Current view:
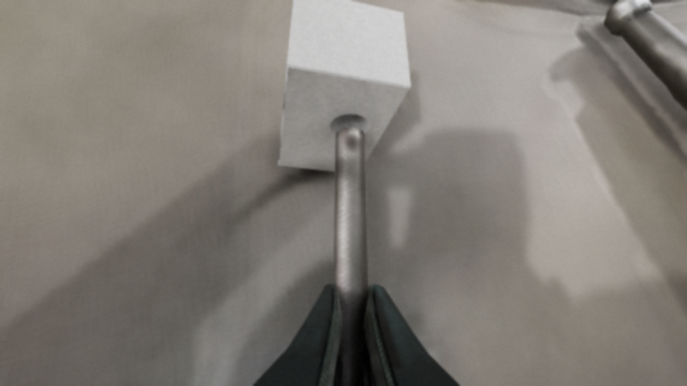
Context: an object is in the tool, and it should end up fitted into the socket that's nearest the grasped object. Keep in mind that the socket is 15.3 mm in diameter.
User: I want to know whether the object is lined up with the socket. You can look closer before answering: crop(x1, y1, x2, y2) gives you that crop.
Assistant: crop(250, 60, 440, 250)
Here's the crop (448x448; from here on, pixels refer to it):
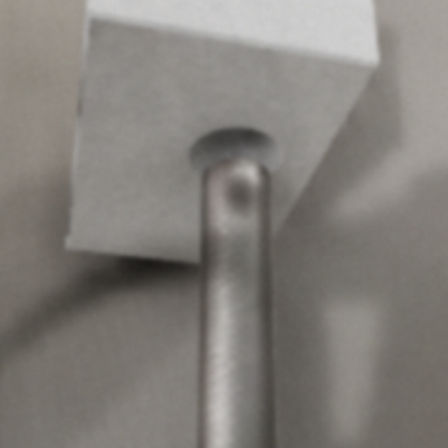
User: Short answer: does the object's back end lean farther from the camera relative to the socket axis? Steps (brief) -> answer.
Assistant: If it were straight, the object would be seen about 56° from end-on
It's seen about 58° from end-on
Its back end leans 58 - 56 = 2° farther from the camera, so its leading end points closer to the camera
Answer: yes
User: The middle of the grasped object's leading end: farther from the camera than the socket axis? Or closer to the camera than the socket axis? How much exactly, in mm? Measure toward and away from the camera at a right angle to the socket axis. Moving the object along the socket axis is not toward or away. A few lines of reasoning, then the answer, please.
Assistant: Leading end at (236, 174), socket at (235, 157)
Gap along the axis ≈ 5.6 mm
Pushed straight in, it lands at (235, 145)
Its miss has a component of 12.2 px closer to the camera
Scale that way ≈ 3.76 px/mm
Offset = 12.2 / 3.76 = 3.2 mm
Answer: closer, 3.2 mm
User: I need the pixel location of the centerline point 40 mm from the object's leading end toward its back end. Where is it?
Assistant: (237, 428)
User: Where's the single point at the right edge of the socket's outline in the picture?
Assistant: (283, 156)
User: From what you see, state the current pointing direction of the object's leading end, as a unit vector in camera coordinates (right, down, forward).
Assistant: [0.00, -0.93, 0.36]
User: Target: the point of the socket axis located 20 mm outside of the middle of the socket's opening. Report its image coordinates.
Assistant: (236, 266)
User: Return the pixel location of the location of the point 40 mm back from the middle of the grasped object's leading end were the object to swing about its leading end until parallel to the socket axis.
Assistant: (237, 425)
